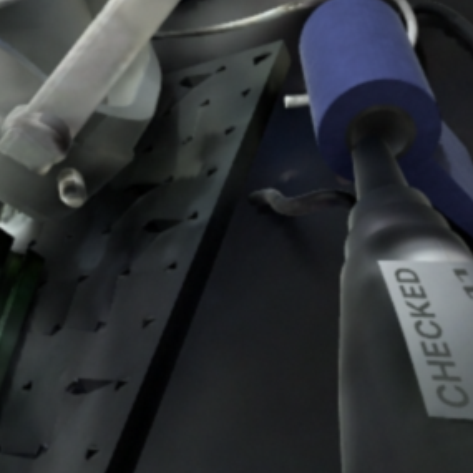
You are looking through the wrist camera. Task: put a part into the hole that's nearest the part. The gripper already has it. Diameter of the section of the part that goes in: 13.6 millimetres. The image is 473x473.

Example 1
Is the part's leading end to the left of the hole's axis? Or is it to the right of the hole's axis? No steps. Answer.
left
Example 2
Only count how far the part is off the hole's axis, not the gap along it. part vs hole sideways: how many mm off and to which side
3.7 mm, left
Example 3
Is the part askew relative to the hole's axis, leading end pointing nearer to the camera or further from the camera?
further
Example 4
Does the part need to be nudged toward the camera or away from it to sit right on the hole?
Toward it
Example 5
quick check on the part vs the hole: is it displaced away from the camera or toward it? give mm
away from the camera, 2.2 mm
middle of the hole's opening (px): [380, 135]
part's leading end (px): [371, 152]
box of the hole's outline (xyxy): [351, 109, 409, 160]
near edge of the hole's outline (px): [373, 111]
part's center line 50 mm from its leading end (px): [409, 281]
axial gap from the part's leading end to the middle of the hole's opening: 2.7 mm
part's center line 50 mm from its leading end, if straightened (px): [410, 292]
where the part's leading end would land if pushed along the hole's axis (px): [369, 146]
